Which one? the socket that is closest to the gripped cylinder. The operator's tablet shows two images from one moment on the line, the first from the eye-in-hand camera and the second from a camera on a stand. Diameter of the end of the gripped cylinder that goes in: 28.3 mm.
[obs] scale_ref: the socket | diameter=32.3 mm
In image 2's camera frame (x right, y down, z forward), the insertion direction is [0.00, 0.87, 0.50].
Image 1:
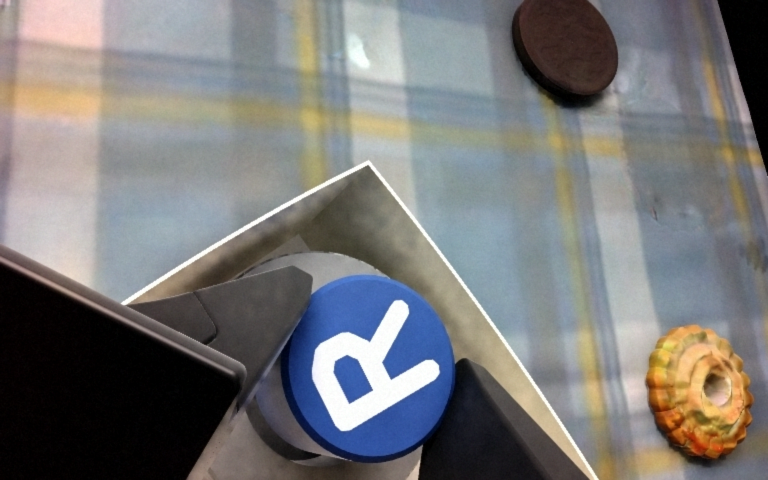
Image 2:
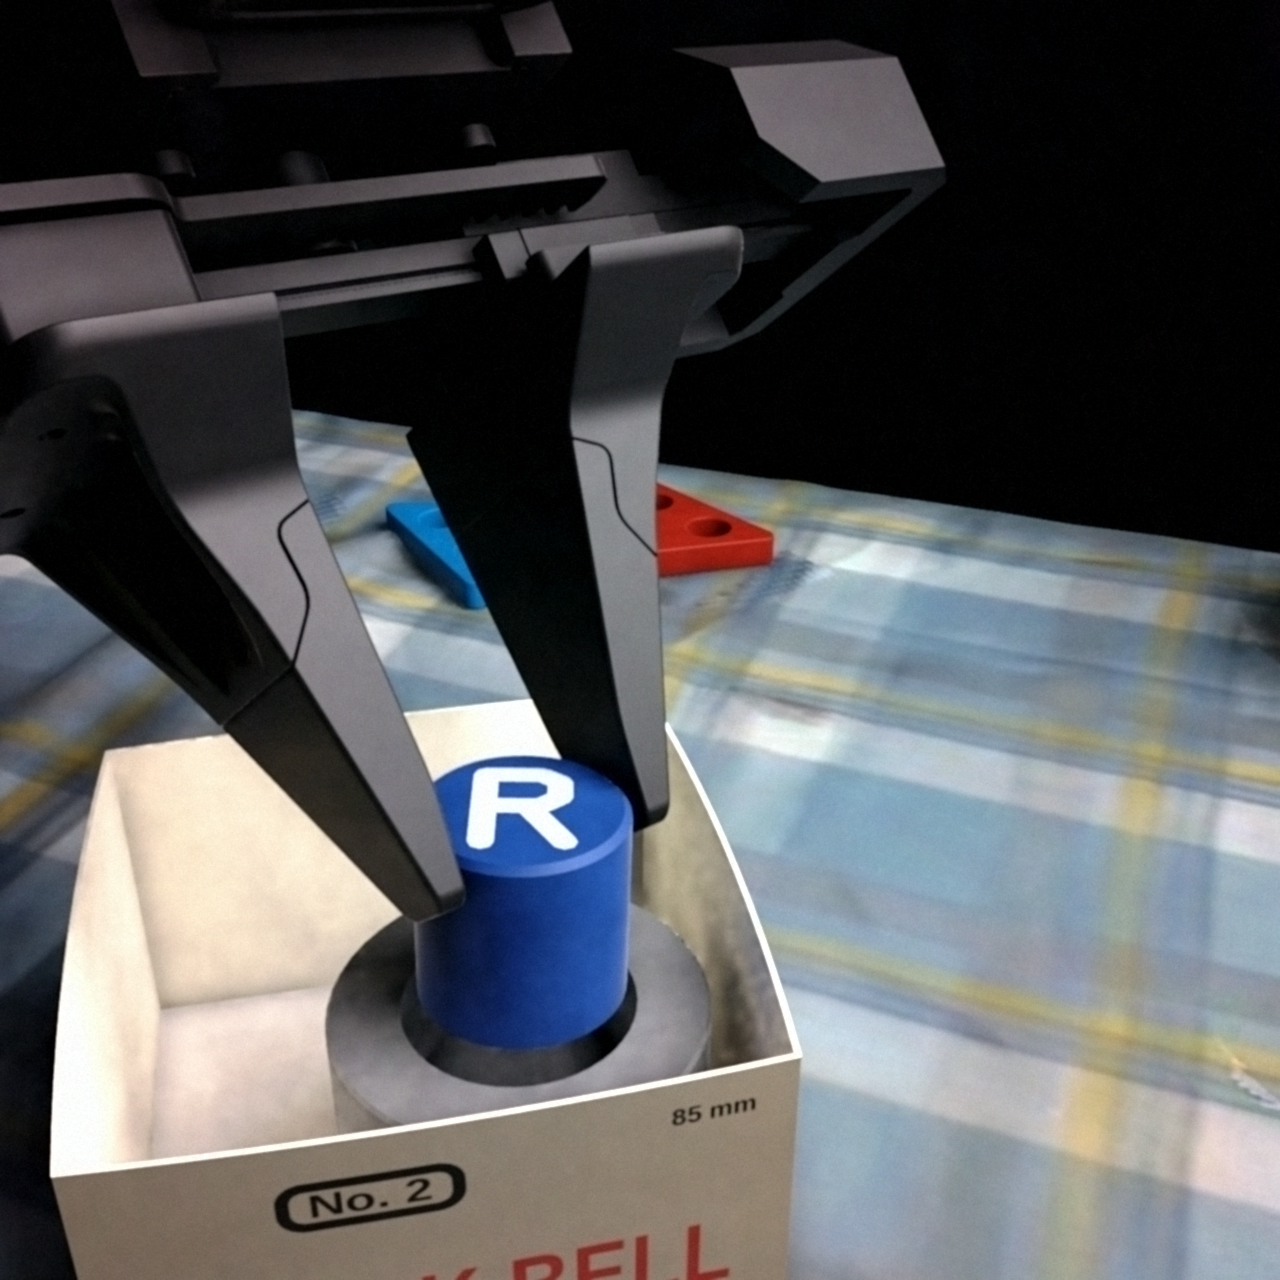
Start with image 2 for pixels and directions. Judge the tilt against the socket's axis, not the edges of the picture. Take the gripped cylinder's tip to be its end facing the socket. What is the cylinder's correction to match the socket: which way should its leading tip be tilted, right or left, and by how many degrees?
Right, 2.0 degrees

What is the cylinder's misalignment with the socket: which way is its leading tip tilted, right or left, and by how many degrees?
Left, 2.0 degrees

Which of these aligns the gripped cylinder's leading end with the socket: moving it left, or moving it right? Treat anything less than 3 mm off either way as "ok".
ok

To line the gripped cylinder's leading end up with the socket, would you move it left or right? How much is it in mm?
0 mm

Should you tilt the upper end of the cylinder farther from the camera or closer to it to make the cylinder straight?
closer

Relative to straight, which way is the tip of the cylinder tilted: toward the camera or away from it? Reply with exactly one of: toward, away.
toward

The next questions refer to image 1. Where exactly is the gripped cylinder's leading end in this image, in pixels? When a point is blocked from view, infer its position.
[326, 376]

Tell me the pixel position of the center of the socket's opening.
[323, 379]

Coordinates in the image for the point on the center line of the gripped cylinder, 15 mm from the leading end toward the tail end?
[347, 371]

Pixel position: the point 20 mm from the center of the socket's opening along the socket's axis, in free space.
[358, 373]

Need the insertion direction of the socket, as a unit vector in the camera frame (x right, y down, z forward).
[-0.39, 0.25, 0.89]

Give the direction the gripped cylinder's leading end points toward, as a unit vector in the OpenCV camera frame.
[-0.33, 0.26, 0.91]

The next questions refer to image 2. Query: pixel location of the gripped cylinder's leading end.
[522, 985]

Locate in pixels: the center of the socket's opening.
[519, 1000]

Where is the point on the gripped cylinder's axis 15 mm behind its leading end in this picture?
[522, 894]

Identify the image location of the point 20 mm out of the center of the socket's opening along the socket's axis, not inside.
[513, 885]

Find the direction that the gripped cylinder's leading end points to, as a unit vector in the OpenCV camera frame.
[-0.03, 0.89, 0.45]

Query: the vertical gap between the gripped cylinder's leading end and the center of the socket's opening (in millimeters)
3 mm

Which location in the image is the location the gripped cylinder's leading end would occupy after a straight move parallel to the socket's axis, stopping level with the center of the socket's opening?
[523, 1000]

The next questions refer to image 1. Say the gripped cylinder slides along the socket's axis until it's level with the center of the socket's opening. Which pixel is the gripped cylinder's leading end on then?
[321, 377]

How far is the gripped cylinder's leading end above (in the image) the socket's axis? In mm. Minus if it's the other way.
0

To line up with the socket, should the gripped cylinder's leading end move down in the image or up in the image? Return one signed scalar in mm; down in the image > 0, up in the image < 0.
0
